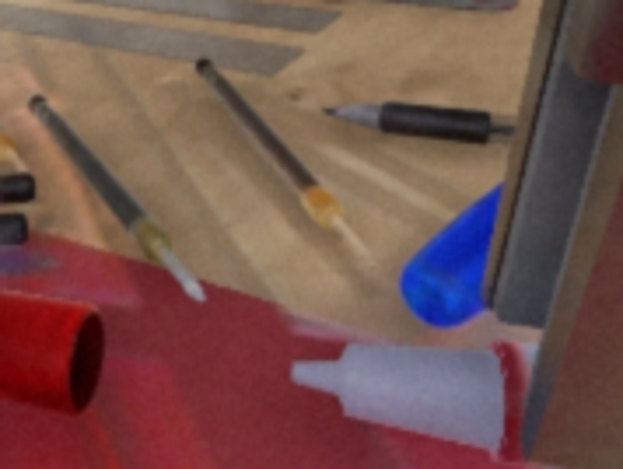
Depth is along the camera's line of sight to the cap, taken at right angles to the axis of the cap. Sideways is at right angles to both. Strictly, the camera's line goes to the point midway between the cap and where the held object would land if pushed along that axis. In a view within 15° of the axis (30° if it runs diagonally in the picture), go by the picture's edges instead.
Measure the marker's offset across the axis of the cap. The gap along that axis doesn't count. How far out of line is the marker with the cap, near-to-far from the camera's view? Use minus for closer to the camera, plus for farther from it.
-3.3 mm

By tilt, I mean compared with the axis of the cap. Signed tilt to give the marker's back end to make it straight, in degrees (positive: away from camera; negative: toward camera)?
-9°

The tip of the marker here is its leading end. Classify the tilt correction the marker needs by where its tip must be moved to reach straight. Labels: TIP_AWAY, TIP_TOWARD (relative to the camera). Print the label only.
TIP_AWAY

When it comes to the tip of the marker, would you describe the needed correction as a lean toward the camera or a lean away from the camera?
Away

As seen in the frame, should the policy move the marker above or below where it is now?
Below

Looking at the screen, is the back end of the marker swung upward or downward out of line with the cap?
upward
